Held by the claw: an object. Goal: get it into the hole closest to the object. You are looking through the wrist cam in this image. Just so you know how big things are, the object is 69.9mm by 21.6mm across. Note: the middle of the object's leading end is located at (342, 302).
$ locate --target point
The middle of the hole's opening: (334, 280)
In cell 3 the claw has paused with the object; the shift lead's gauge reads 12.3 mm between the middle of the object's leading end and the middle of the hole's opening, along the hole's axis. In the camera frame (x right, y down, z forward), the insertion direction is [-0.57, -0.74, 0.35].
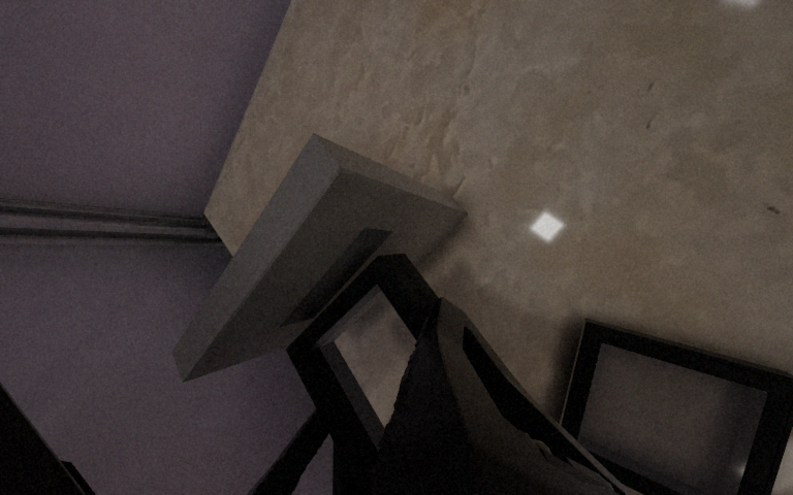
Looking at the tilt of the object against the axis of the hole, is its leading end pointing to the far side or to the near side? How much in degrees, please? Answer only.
near side, 2.5°

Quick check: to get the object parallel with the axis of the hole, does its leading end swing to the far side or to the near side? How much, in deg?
far side, 2.5°

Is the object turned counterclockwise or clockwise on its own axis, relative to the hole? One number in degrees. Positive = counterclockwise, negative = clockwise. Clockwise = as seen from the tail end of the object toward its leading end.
0.1

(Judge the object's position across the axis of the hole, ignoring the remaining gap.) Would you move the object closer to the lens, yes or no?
No

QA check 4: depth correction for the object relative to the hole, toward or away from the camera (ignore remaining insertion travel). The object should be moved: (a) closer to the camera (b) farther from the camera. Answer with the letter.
b

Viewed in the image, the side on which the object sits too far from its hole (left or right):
Left
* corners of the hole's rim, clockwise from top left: (364, 228), (393, 231), (313, 318), (278, 327)
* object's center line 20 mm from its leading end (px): (366, 340)
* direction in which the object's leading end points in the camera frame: [-0.57, -0.76, 0.31]
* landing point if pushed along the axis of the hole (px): (329, 281)
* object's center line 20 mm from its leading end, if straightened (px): (366, 339)
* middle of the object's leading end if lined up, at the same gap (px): (347, 301)
